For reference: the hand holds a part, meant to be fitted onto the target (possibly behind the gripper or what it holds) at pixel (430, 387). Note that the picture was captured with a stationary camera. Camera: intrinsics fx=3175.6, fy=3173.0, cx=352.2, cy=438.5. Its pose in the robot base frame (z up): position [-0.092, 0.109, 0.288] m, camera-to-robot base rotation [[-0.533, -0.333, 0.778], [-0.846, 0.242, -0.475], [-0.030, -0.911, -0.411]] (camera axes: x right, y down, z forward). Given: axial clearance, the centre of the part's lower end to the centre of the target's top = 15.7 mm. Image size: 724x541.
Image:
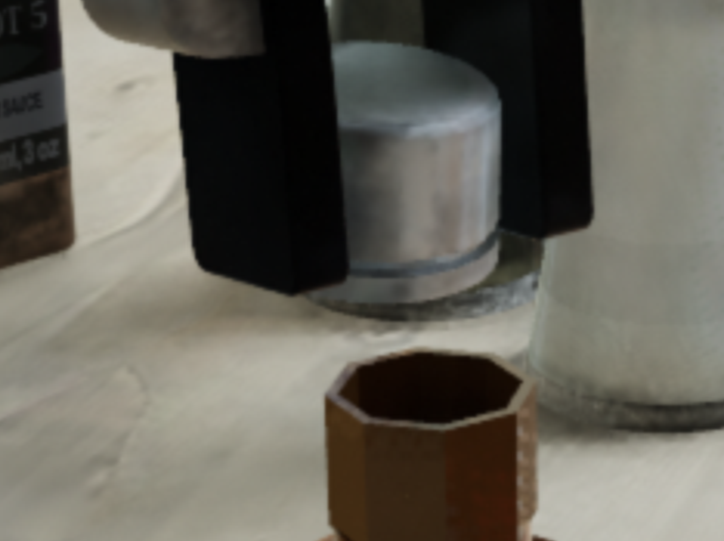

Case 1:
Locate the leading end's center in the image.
(367, 248)
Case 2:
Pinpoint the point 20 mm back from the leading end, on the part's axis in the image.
(378, 83)
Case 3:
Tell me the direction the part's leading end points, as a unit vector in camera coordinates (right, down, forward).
[-0.06, 0.88, 0.47]
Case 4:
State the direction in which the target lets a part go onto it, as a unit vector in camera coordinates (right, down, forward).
[0.03, 0.91, 0.41]
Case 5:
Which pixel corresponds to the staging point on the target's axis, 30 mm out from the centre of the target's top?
(424, 137)
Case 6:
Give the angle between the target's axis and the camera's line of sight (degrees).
66.6 deg
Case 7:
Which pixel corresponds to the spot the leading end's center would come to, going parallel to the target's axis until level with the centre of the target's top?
(371, 376)
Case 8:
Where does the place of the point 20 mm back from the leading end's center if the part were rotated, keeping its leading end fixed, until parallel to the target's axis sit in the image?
(362, 79)
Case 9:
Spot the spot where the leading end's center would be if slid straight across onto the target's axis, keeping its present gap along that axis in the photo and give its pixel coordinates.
(427, 258)
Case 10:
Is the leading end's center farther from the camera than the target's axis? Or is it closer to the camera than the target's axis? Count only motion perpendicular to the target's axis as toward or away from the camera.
farther
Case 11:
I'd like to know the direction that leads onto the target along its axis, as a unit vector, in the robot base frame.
[0.00, 0.00, -1.00]
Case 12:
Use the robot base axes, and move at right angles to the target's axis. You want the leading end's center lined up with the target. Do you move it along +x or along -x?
-x
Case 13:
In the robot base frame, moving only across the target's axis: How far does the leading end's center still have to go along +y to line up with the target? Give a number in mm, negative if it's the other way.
-3.7
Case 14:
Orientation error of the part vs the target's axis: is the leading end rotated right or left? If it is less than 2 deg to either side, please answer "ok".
left
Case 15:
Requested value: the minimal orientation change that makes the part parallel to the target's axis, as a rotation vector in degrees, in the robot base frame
[-2, 6, 0]
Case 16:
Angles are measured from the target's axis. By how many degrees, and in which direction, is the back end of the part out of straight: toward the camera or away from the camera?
3.7°, toward the camera
